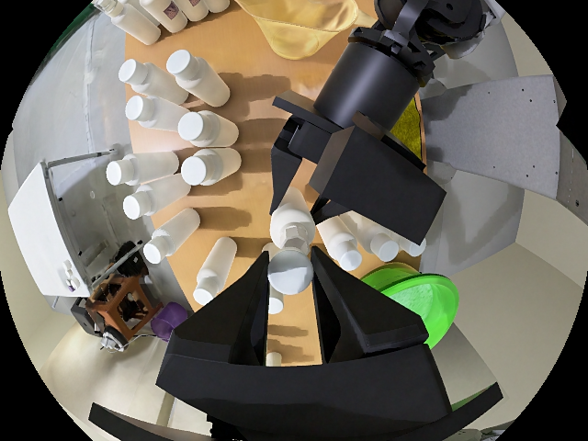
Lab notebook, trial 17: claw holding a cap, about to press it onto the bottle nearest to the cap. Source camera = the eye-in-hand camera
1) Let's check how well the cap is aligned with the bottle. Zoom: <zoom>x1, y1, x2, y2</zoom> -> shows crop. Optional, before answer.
<zoom>250, 210, 350, 310</zoom>
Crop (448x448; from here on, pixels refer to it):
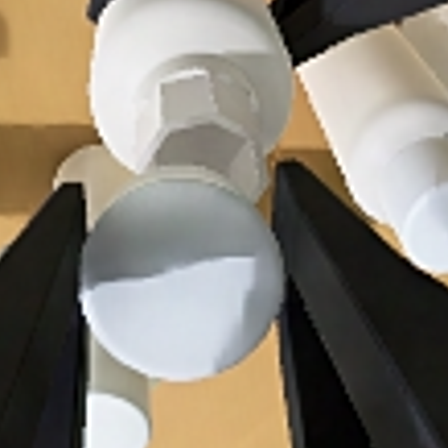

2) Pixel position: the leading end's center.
(179, 252)

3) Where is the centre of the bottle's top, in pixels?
(204, 174)

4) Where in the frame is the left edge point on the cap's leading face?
(91, 262)

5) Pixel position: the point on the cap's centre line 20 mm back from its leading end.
(181, 278)

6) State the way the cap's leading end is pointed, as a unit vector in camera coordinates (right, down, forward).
[-0.03, 0.07, 1.00]

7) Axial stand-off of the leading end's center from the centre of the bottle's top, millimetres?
8.2 mm

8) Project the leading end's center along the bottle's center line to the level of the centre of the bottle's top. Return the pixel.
(176, 223)

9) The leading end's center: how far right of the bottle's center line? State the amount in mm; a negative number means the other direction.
-4.8

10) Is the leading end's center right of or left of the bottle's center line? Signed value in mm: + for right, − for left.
-4.8

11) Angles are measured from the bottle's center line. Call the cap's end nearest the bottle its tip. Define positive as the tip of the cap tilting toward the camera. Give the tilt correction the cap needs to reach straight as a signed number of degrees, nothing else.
24

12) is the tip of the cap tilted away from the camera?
yes

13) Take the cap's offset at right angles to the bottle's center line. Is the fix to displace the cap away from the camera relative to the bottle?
No

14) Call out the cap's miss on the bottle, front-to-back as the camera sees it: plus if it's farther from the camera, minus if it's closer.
+7.6 mm

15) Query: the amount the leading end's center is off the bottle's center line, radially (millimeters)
9.0 mm
